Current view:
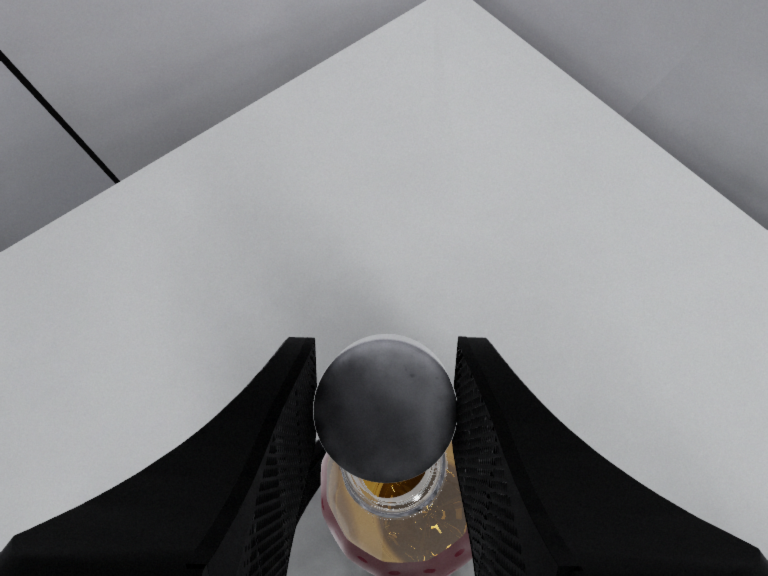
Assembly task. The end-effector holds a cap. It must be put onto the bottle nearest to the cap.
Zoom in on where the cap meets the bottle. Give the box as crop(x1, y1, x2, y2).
crop(250, 250, 560, 560)
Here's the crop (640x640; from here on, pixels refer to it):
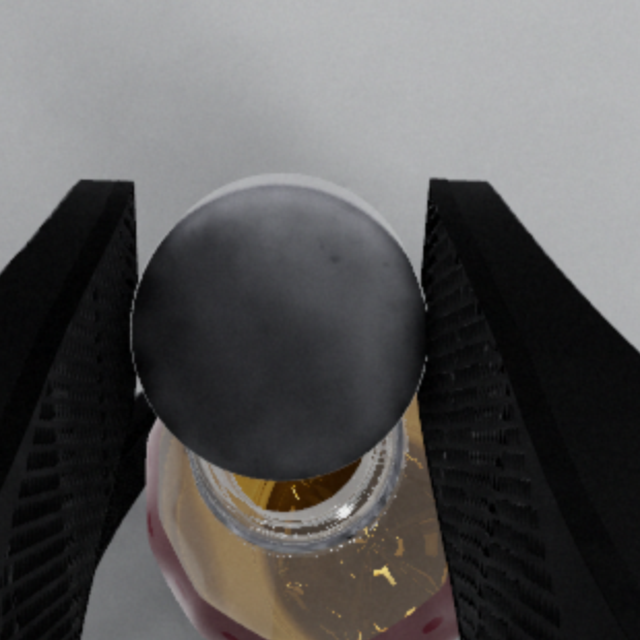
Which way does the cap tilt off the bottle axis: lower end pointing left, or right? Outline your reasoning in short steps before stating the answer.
Lower end at (282, 309)
10 mm back along its center line: (279, 329)
If it were straight, that would be at (270, 284)
The difference has a component of 7.1 px right
At about 9.7 px/mm, that's 7.1 / 9.7 = 0.7 mm
Its top leans asin(0.7 / 10) = 4° that way, so its lower end points left
Final answer: left
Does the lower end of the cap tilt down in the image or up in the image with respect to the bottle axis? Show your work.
Lower end at (282, 309)
10 mm back along its center line: (279, 329)
If it were straight, that would be at (270, 284)
The difference has a component of 42.6 px down in the image
At about 9.64 px/mm, that's 42.6 / 9.64 = 4.4 mm
Its top leans asin(4.4 / 10) = 26° that way, so its lower end points up in the image
Final answer: up
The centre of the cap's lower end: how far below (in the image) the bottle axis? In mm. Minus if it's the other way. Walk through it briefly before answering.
Lower end at (282, 309), bottle at (284, 417)
Gap along the axis ≈ 25.1 mm
Pushed straight on, it lands at (305, 357)
Its miss has a component of 58.8 px up in the image
Scale that way ≈ 7.9 px/mm
Offset = 58.8 / 7.9 = 7.4 mm
Final answer: -7.4
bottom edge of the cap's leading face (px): (285, 445)
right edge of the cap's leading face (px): (419, 302)
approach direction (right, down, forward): [0.12, 0.43, 0.89]
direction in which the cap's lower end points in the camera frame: [0.04, -0.01, 1.00]
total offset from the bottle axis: 7.9 mm
